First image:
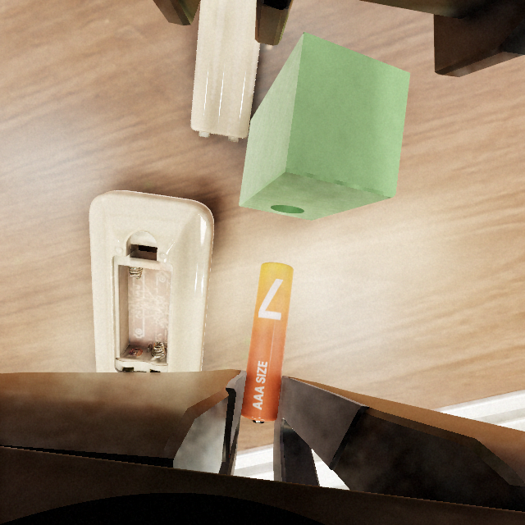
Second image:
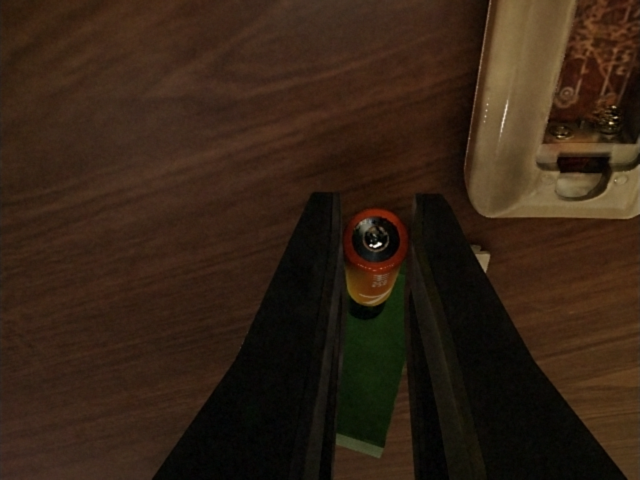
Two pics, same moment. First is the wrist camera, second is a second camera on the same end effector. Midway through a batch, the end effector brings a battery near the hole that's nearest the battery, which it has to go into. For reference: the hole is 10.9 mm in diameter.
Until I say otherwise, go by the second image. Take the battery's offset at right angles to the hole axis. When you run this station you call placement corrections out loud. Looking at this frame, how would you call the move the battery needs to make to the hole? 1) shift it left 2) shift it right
1
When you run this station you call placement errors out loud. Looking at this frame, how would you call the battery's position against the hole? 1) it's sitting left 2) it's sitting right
2
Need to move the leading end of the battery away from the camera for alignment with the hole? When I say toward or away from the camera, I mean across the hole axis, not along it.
yes
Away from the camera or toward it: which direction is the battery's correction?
Away from the camera.
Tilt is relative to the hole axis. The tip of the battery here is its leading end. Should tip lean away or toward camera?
toward
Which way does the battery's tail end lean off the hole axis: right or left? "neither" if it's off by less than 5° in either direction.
neither
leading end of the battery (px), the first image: (277, 266)
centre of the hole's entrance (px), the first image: (287, 209)
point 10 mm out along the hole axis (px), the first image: (283, 240)
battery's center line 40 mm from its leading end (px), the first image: (259, 405)
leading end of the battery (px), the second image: (369, 284)
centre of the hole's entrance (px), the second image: (364, 299)
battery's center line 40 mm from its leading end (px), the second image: (375, 243)
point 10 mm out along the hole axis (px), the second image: (365, 285)
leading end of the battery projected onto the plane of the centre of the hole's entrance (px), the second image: (368, 309)
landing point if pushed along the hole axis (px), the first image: (285, 207)
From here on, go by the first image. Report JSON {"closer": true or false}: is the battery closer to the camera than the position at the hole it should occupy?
{"closer": true}
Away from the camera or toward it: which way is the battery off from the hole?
toward
